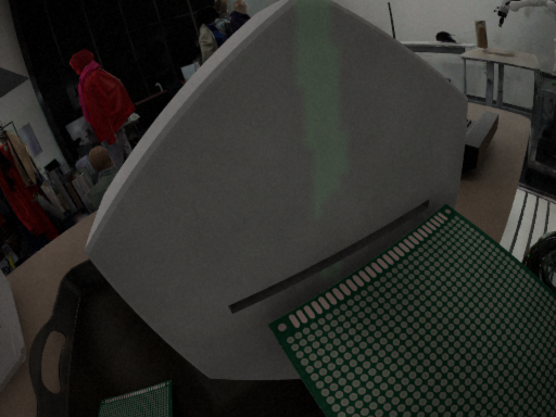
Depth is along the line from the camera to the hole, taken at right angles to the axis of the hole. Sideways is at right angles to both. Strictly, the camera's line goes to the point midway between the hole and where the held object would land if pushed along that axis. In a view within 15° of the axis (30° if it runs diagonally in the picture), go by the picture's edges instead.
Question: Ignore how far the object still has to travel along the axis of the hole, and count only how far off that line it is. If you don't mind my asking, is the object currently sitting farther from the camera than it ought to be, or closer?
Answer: farther
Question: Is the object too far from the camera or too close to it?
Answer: Too far from the camera, by 4.8 mm.
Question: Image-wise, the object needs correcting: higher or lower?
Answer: Lower
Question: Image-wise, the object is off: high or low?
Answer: High
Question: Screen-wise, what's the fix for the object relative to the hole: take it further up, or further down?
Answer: Take it further down on the screen.
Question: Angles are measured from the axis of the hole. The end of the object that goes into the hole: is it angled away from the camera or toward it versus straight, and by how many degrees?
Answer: Toward the camera, 8°
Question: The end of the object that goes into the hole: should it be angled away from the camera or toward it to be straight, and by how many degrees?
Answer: Away from the camera, 8°
